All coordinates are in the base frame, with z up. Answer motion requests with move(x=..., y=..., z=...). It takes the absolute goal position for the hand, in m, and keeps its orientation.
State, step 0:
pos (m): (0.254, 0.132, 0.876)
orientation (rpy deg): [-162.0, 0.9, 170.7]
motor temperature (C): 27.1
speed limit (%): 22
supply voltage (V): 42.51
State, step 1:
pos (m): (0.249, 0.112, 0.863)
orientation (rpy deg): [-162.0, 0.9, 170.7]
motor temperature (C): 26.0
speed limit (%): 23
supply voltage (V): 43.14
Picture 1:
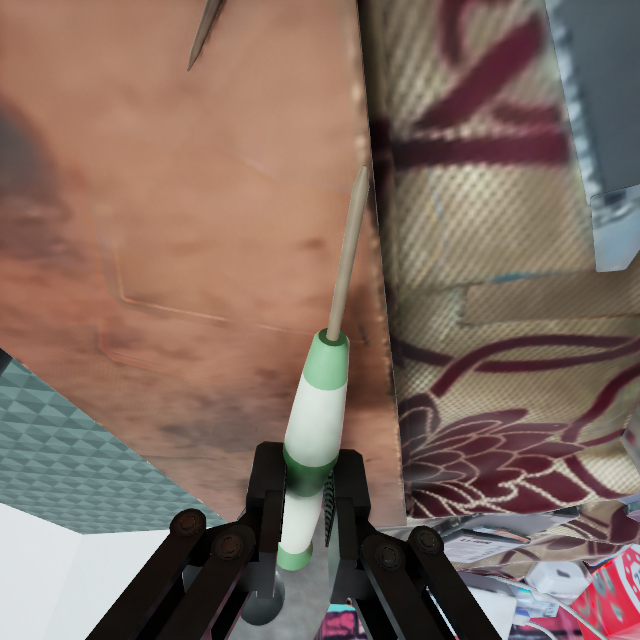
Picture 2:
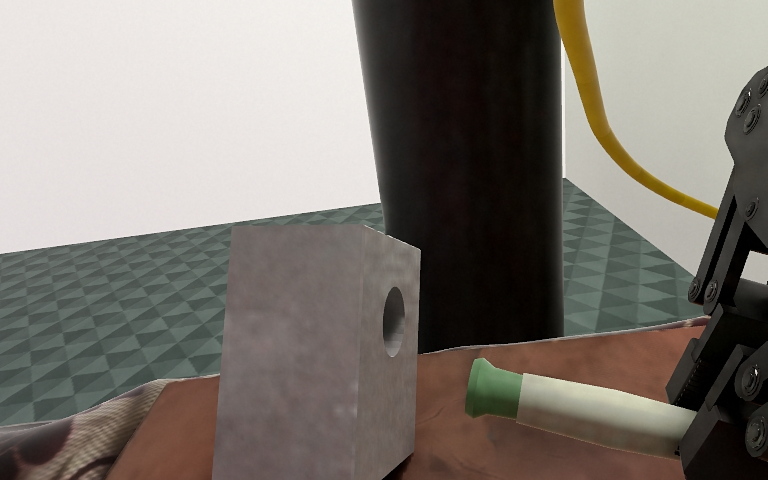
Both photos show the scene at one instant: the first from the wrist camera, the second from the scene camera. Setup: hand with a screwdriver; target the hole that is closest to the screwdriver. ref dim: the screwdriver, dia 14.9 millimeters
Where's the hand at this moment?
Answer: (0.249, 0.112, 0.863)

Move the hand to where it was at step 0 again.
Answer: move(x=0.254, y=0.132, z=0.876)

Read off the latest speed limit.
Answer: 23%
